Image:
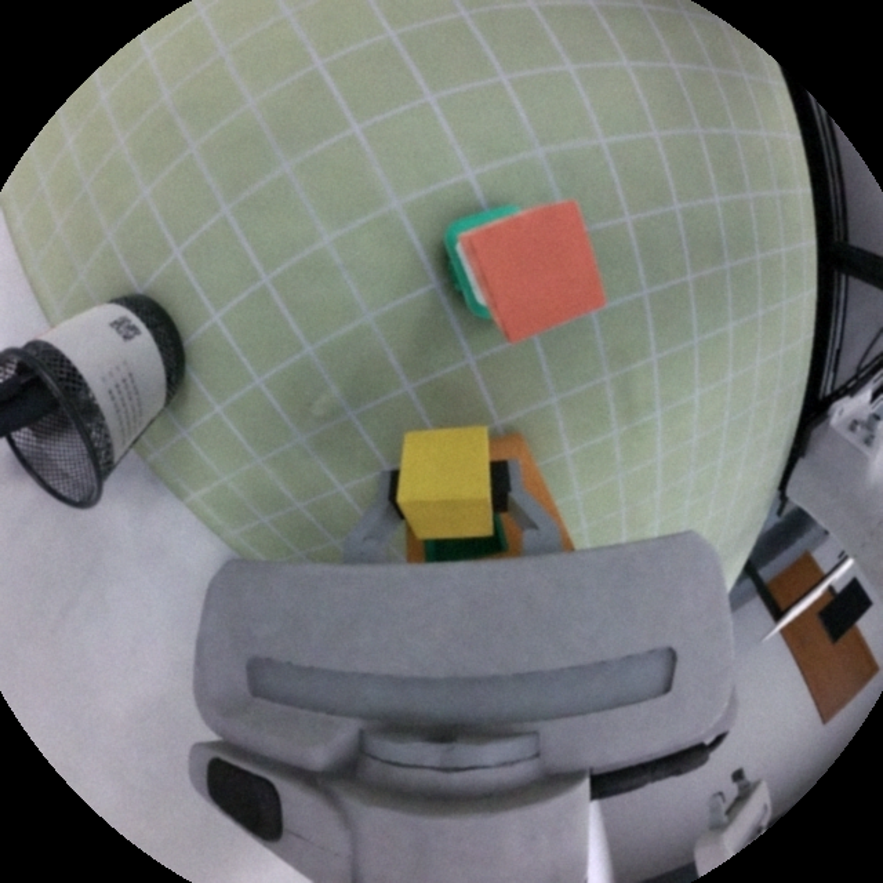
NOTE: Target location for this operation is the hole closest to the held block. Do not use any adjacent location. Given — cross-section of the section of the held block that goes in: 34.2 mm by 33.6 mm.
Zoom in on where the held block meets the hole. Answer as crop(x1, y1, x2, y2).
crop(380, 400, 610, 630)
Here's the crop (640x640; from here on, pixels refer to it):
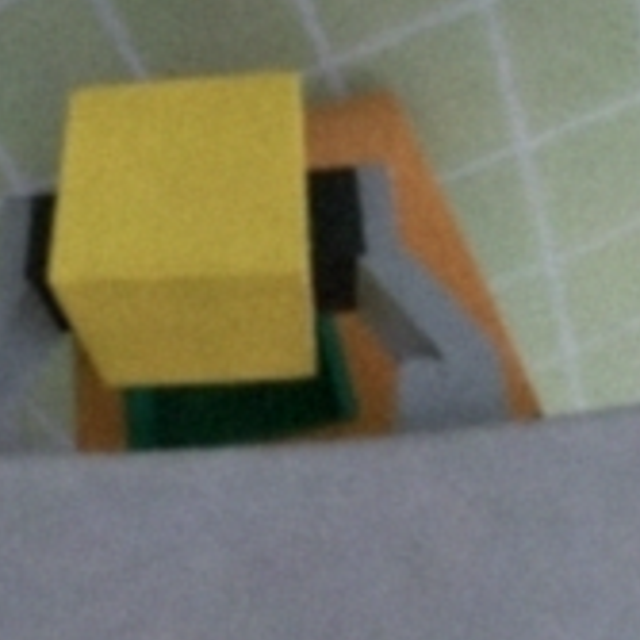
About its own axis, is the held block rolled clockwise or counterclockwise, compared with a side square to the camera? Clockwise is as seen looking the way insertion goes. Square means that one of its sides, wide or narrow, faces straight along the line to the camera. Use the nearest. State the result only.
clockwise
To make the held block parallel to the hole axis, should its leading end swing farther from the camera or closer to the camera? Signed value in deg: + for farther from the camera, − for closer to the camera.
-16
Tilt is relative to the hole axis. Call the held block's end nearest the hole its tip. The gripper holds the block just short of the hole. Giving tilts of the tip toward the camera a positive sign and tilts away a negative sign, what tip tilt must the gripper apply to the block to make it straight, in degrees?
+16°
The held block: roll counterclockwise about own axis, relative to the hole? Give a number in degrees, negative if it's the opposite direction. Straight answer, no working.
-10
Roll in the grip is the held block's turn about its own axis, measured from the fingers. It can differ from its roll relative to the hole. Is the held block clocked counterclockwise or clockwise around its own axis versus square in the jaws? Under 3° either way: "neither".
neither
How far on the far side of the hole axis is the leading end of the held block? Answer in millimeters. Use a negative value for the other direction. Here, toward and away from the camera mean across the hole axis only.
0.0
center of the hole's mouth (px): (229,358)
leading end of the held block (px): (210,291)
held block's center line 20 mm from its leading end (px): (194,229)
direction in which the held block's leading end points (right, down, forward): [0.15, 0.61, 0.78]
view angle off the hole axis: 40°
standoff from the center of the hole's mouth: 17.9 mm
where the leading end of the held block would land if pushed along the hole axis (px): (228,358)
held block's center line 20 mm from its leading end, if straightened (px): (185,202)
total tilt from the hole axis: 16°
